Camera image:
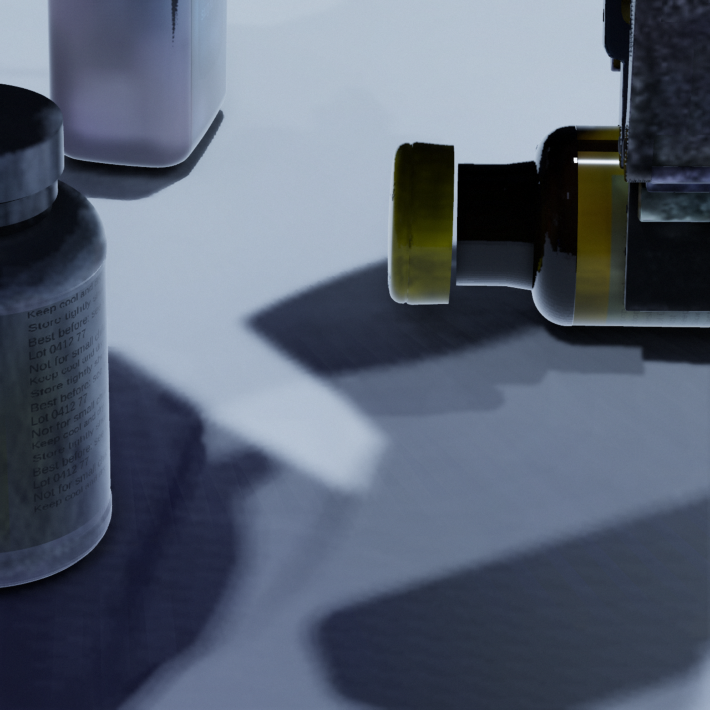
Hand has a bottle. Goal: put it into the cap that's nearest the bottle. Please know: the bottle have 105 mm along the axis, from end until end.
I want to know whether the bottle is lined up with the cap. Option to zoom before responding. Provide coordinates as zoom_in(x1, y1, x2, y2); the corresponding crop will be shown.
zoom_in(400, 50, 710, 360)
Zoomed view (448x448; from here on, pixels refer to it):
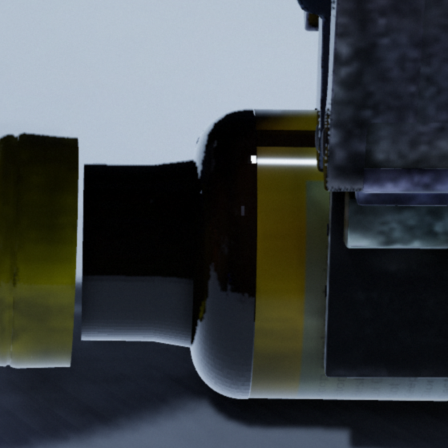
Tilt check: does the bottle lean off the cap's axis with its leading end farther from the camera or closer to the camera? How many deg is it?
Farther, 2 degrees
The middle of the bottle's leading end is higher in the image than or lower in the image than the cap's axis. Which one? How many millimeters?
0 mm
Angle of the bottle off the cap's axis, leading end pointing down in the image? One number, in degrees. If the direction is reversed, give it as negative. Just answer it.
+1
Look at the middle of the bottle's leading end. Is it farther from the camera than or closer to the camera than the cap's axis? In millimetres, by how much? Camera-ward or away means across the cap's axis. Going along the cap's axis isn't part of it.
Hard to tell from this view: probably between 3 mm closer and 24 mm farther. A closer look or another angle would help.
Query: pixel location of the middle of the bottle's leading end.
(82, 251)
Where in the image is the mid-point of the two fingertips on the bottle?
(378, 314)
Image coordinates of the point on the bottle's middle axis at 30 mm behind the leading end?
(256, 253)
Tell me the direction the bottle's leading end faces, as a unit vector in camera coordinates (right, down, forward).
[-1.00, -0.02, 0.04]
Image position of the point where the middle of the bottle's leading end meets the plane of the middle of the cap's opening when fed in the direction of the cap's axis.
(73, 251)
